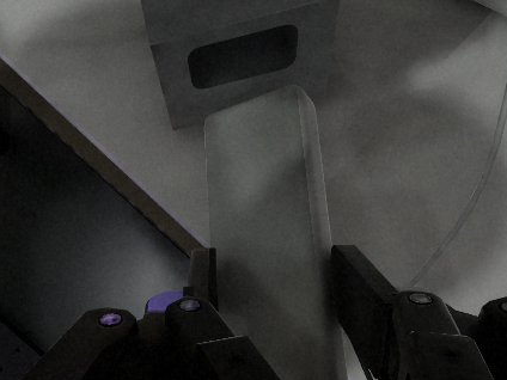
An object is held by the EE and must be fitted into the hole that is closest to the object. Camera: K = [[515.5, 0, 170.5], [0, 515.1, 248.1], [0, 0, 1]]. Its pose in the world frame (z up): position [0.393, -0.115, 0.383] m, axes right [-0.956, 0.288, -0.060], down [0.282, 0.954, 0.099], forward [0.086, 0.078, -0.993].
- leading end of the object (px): [257, 107]
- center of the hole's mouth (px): [243, 58]
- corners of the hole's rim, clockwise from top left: [185, 50], [299, 21], [295, 66], [193, 91]
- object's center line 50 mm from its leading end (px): [267, 232]
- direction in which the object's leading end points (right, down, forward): [-0.03, -0.96, 0.28]
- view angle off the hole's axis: 48 degrees
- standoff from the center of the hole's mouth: 25.1 mm
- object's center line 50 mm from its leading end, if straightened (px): [292, 222]
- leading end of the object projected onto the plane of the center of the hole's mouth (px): [242, 58]
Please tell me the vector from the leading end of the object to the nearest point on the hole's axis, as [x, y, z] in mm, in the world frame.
[-0.2, 0.2, -0.3]
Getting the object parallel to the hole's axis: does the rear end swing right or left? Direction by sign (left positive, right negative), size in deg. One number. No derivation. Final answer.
-10
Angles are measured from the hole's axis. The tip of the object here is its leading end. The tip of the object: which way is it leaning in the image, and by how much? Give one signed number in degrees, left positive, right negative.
-10°
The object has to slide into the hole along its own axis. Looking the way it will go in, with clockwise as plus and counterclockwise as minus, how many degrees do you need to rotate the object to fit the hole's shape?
+26°
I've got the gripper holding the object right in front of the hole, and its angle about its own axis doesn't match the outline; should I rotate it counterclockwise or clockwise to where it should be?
Rotate it 26° clockwise.
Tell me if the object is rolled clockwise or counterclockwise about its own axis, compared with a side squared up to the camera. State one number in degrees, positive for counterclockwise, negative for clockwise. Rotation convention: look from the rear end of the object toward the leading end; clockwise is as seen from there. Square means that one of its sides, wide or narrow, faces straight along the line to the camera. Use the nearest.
23
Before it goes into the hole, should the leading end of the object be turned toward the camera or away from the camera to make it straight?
away
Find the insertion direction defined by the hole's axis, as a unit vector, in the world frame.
[-0.06, -0.87, -0.49]
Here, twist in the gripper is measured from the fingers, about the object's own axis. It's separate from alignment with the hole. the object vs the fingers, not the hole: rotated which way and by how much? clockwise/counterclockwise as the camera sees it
counterclockwise, 33°
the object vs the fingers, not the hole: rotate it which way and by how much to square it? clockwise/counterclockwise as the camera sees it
clockwise, 33°
